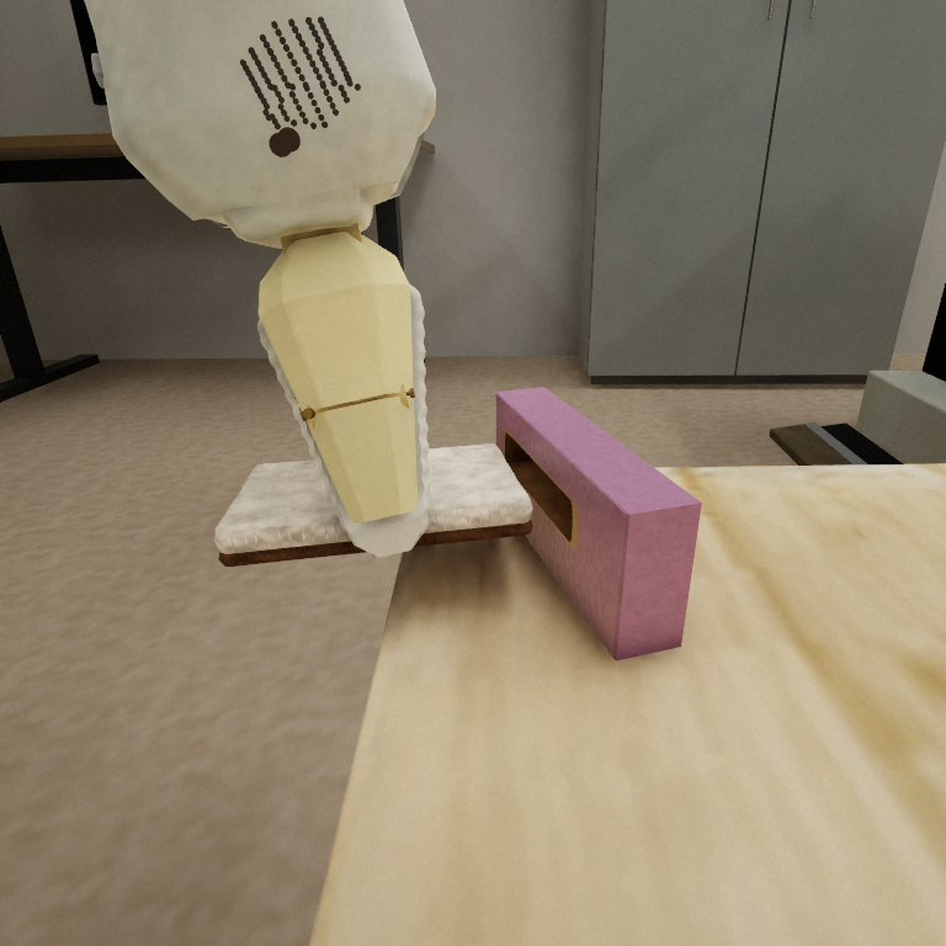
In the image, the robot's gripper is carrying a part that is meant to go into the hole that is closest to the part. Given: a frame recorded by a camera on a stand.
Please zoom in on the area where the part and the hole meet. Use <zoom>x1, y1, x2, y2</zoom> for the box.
<zoom>130, 250, 690, 810</zoom>
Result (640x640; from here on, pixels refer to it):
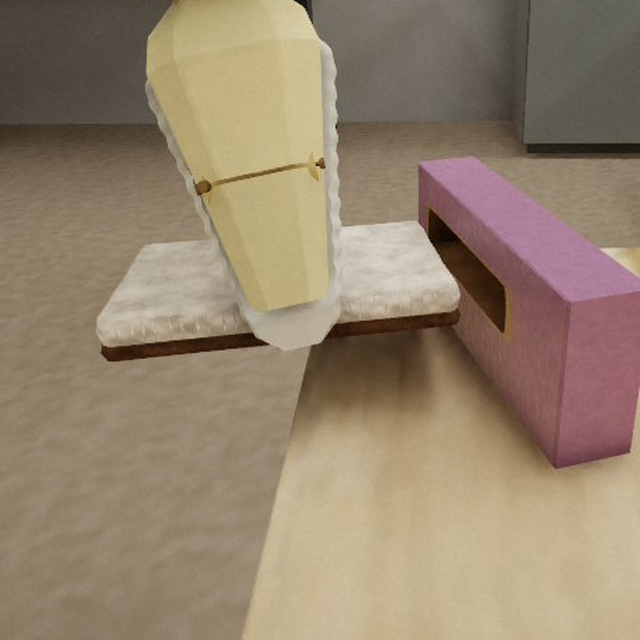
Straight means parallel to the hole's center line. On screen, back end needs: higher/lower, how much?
Lower, 2°
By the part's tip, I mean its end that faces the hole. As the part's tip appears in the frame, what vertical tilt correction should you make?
Tip tilted up
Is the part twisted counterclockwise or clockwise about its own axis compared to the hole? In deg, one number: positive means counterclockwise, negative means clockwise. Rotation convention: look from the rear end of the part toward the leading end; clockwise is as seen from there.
6
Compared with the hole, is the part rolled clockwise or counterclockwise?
counterclockwise
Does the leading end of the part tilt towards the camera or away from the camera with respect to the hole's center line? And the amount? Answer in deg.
towards, 7°
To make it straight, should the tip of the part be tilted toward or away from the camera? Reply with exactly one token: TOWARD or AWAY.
AWAY
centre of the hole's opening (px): [462, 263]
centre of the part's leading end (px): [440, 266]
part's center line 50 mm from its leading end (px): [293, 280]
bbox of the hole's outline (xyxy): [428, 205, 507, 336]
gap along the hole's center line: 7.9 mm
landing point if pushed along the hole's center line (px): [462, 263]
